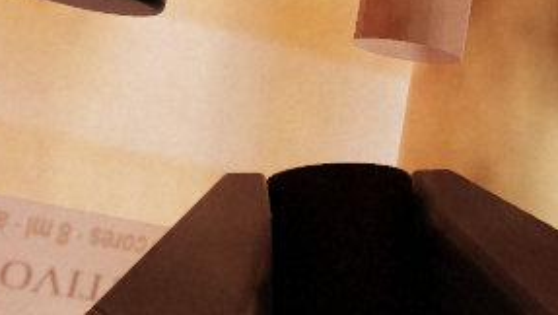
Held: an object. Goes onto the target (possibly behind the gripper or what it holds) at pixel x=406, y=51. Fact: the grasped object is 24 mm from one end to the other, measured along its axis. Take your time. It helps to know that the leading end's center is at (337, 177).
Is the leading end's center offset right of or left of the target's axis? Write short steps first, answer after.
Leading end at (337, 177), target at (406, 51)
Gap along the axis ≈ 13.2 mm
Pushed straight on, it lands at (360, 47)
Its miss has a component of 45.9 px left
Scale that way ≈ 10.05 px/mm
Offset = 45.9 / 10.05 = 4.6 mm
Final answer: left

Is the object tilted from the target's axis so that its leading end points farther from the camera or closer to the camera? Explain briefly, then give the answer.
If it were straight, the object would be seen about 88° from end-on
It's seen about 78° from end-on
Its tail end leans 88 - 78 = 10° closer to the camera, so its leading end points farther from the camera
Final answer: farther

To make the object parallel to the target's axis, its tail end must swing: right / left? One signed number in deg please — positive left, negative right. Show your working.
Leading end at (337, 177)
10 mm back along its center line: (343, 282)
If it were straight, that would be at (320, 280)
The difference has a component of 23.3 px right
At about 10.47 px/mm, that's 23.3 / 10.47 = 2.2 mm
Its tail end leans asin(2.2 / 10) = 13° that way, so its leading end points left
Final answer: 13
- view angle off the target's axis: 80 degrees
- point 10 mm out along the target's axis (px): (389, 152)
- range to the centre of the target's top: 10.8 cm
